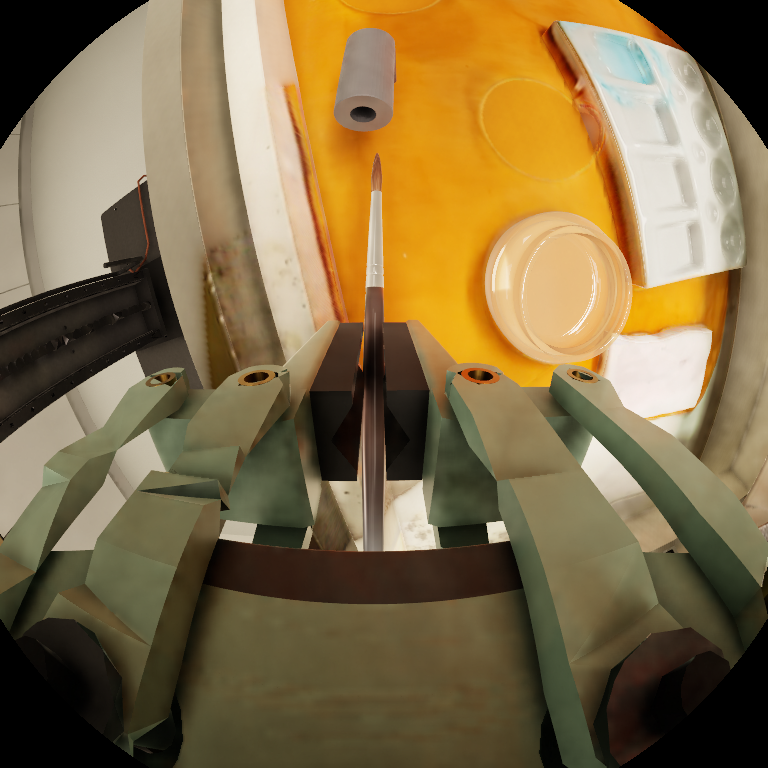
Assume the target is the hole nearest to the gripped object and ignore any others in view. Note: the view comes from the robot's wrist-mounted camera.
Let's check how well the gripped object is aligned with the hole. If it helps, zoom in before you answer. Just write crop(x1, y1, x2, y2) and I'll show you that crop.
crop(290, 60, 430, 200)
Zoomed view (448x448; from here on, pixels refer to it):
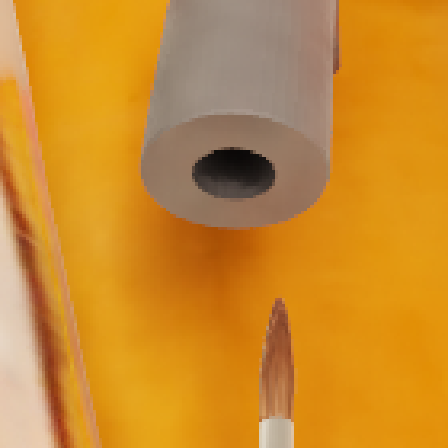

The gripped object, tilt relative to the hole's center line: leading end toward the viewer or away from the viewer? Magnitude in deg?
toward, 1°

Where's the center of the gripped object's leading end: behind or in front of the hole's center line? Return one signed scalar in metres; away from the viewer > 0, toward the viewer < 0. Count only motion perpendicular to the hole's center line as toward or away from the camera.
+0.0158

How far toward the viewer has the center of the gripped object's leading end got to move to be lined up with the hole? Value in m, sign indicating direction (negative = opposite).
+0.0158

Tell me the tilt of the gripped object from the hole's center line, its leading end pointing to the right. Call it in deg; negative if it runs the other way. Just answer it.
-1

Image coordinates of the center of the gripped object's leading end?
[279, 297]

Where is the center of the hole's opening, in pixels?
[234, 174]

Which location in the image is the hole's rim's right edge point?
[276, 176]

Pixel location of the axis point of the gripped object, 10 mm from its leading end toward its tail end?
[278, 363]

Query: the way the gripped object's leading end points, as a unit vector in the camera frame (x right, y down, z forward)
[0.01, -0.99, -0.13]

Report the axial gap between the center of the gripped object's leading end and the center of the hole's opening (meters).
0.0064 m

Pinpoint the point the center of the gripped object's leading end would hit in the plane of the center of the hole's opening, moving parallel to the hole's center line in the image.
[281, 259]

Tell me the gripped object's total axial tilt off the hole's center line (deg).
2°
